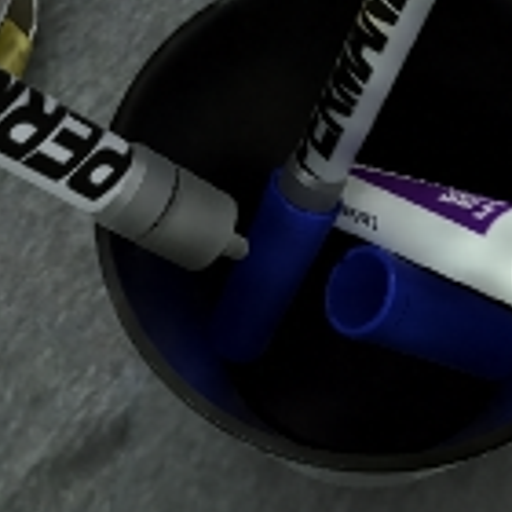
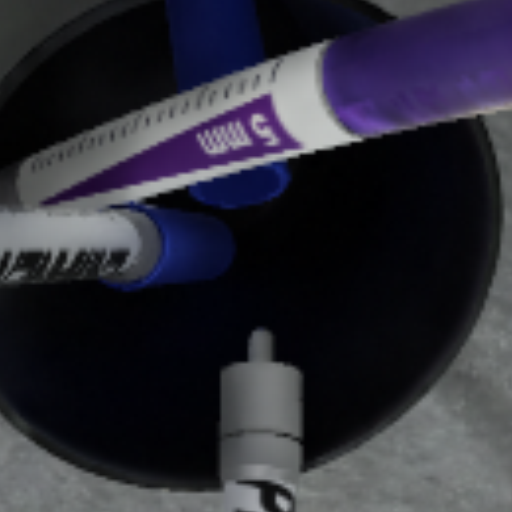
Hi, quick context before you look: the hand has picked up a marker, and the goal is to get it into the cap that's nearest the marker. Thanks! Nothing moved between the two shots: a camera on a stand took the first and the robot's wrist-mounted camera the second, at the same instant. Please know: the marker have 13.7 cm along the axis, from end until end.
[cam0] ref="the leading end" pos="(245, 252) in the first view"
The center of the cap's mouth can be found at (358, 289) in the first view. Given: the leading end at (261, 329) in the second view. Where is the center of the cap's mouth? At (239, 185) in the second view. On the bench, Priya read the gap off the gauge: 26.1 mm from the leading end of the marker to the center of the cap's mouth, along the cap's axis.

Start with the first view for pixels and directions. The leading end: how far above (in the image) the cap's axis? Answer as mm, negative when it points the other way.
-1
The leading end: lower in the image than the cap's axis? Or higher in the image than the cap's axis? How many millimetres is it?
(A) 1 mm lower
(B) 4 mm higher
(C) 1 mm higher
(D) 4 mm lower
A
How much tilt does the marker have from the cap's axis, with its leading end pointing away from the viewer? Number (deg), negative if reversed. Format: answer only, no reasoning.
-3.7
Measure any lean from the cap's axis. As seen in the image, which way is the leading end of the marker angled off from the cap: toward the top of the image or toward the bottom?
bottom
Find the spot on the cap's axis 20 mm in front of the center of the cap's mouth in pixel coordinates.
(279, 258)
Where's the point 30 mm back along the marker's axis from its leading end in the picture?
(89, 166)
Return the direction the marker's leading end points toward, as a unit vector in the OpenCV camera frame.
[0.68, 0.51, 0.53]
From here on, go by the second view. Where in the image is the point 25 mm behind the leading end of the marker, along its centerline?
(259, 477)
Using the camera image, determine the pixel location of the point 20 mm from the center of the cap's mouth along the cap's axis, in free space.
(255, 291)
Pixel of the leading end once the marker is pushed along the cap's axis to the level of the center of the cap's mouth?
(241, 189)
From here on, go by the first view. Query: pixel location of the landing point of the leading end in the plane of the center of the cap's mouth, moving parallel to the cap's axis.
(352, 293)
